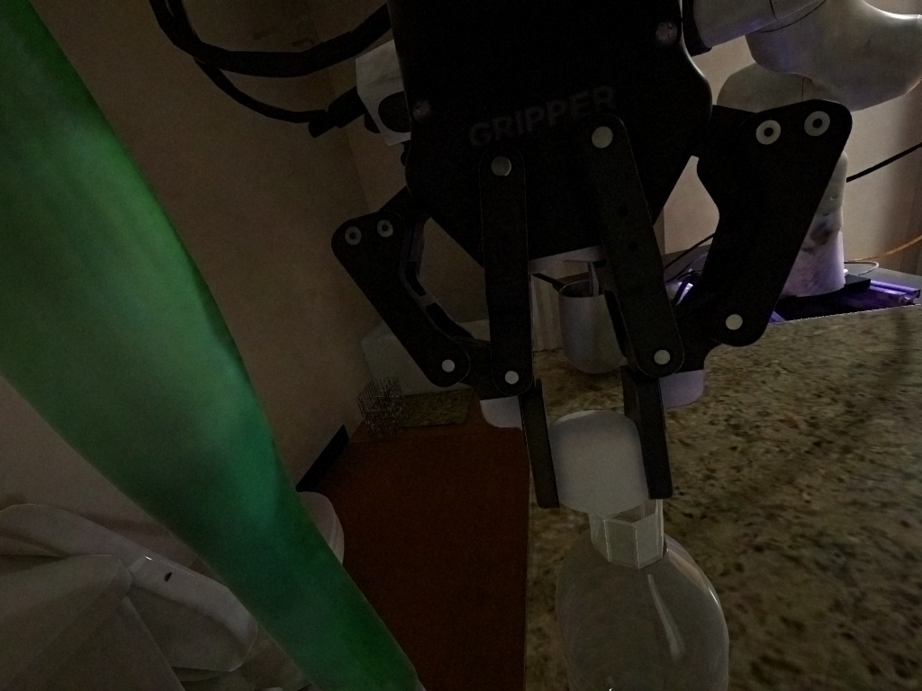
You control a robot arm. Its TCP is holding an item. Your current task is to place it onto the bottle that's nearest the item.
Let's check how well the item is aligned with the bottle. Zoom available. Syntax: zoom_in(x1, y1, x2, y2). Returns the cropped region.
zoom_in(500, 400, 720, 620)
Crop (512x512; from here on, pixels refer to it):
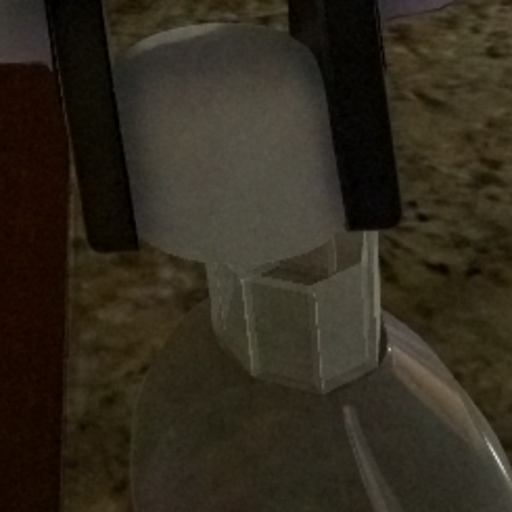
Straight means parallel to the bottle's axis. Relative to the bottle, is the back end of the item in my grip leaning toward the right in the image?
No
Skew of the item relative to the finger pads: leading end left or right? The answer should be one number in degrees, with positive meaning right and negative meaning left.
0
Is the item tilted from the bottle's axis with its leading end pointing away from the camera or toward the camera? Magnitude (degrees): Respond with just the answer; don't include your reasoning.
Toward, 15 degrees
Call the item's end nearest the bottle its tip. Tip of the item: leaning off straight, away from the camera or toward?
Toward
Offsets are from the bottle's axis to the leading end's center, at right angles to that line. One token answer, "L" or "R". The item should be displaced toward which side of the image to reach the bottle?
R
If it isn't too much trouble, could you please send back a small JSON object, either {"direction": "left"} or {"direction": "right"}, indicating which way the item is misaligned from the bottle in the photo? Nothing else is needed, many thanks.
{"direction": "left"}
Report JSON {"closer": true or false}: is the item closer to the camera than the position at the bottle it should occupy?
{"closer": true}
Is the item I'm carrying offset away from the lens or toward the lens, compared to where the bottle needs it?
It's offset toward the lens.
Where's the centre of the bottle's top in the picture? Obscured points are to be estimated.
[287, 226]
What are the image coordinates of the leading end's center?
[233, 207]
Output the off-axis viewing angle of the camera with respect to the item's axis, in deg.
62 degrees
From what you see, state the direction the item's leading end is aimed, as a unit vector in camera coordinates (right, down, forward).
[0.18, 0.98, 0.11]
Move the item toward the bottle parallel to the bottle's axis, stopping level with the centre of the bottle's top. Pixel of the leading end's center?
[236, 239]
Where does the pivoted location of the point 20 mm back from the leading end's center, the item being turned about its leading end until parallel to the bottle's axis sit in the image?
[218, 87]
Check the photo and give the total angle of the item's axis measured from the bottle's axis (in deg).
16 degrees
